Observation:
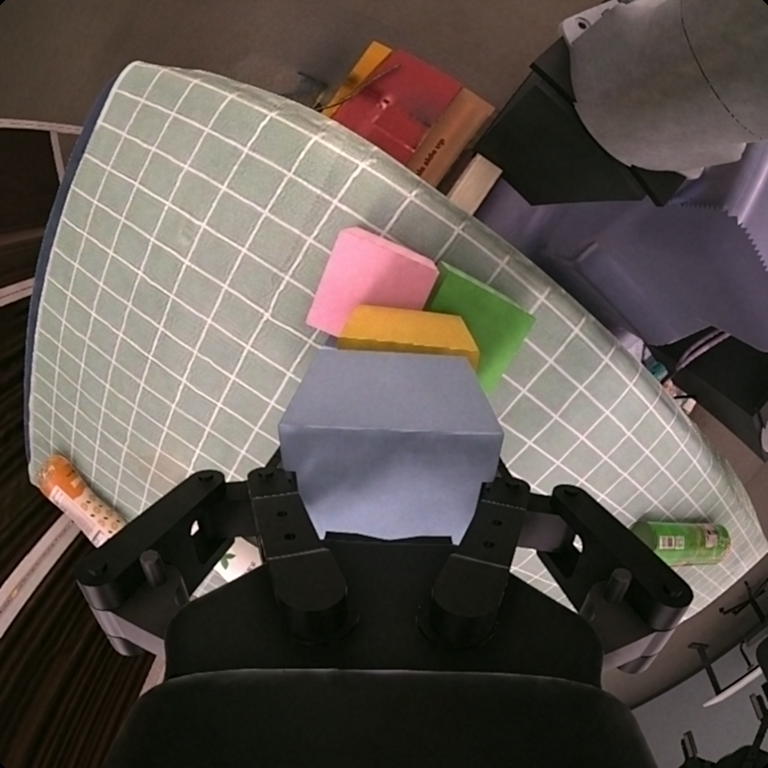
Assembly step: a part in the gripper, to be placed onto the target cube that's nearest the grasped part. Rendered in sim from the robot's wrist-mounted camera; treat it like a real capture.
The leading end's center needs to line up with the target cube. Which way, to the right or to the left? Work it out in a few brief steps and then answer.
Leading end at (390, 417), target cube at (401, 407)
Gap along the axis ≈ 9.0 mm
Pushed straight on, it lands at (390, 408)
Its miss has a component of 10.4 px to the left
Scale that way ≈ 1.92 px/mm
Offset = 10.4 / 1.92 = 5.4 mm
Answer: Right
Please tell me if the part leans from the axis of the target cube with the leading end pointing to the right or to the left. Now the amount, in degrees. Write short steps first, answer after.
Leading end at (390, 417)
50 mm back along its center line: (388, 480)
If it were straight, that would be at (384, 481)
The difference has a component of 3.2 px to the right
At about 2.59 px/mm, that's 3.2 / 2.59 = 1.2 mm
Its back end leans asin(1.2 / 50) = 1° that way, so its leading end points to the left
Answer: Left, 1 degree
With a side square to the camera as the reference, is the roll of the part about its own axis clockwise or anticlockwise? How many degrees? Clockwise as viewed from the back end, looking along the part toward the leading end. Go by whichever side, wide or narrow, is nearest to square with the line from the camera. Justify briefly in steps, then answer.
Across its leading end, its midline runs from (321, 413) to (459, 420)
Square to the camera, that would run from (321, 414) to (459, 418)
So it's rolled about 1° clockwise
Answer: Clockwise, 1 degree
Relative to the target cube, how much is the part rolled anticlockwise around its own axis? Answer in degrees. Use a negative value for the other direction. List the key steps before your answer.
Across its leading end, its midline runs from (321, 413) to (459, 420)
Matched to the target cube, that would run from (321, 410) to (458, 422)
So it's rolled about 3° anticlockwise
Answer: 3
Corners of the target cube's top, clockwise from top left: (336, 336), (480, 351), (455, 467), (332, 455)
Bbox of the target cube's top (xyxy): [332, 336, 480, 467]
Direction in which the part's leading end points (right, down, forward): [0.03, -0.41, 0.91]
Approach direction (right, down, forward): [0.05, -0.42, 0.91]
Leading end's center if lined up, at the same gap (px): (401, 416)
